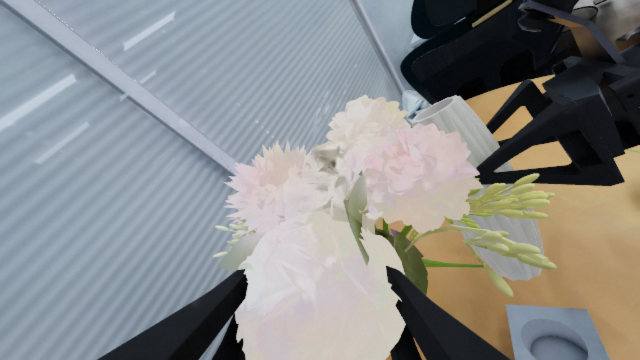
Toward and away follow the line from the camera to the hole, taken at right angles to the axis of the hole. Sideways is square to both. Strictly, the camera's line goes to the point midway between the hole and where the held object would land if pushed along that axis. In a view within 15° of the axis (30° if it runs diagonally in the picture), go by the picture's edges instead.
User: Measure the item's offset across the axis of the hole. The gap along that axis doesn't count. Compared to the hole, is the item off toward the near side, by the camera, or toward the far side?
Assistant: Toward the near side, 3.1 mm.
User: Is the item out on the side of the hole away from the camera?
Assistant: No
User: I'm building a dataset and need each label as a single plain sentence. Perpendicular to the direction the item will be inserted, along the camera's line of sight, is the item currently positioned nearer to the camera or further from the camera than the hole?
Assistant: It is positioned nearer to the camera.
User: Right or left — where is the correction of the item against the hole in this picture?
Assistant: Left
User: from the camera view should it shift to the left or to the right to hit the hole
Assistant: to the left
